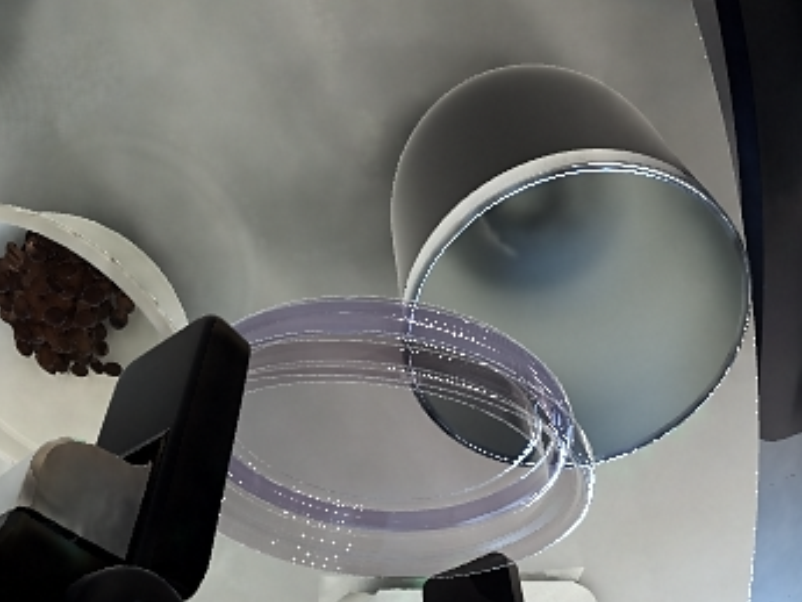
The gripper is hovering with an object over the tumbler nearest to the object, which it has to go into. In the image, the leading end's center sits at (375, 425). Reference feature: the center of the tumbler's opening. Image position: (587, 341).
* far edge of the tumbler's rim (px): (585, 462)
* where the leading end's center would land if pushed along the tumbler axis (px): (382, 365)
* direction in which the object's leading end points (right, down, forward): [0.13, -0.65, 0.75]
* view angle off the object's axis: 57 degrees
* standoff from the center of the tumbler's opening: 18.7 mm

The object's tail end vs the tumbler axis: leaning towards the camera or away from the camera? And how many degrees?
13 degrees away

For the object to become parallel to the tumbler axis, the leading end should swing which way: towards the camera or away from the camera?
away
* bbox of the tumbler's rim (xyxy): [411, 172, 744, 464]
